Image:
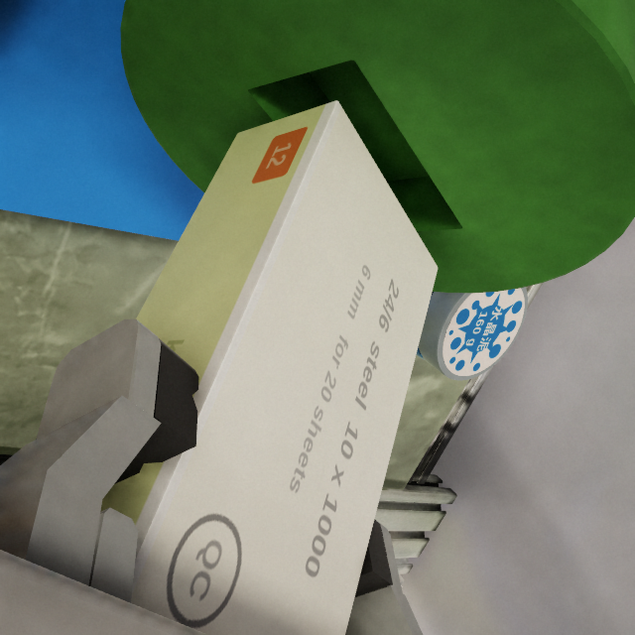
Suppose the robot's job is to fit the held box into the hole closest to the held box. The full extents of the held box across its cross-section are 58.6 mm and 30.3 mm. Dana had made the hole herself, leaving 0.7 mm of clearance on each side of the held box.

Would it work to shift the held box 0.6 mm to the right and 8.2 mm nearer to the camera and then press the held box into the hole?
No. Swing the held box's rear end 9.7° further from the camera, pivoting on its leading end. Then make that move, and push it straight in.
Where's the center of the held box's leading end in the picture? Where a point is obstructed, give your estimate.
(344,203)
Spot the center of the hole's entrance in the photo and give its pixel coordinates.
(362,163)
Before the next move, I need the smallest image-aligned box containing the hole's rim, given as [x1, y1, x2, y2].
[247, 59, 463, 234]
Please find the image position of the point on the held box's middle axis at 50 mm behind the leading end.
(283,363)
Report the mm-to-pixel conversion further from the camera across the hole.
2.3
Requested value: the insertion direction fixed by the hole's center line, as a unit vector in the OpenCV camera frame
[0.33, -0.87, 0.35]
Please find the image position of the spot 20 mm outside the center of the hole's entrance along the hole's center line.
(337,227)
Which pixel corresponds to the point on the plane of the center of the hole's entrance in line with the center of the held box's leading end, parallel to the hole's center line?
(353,179)
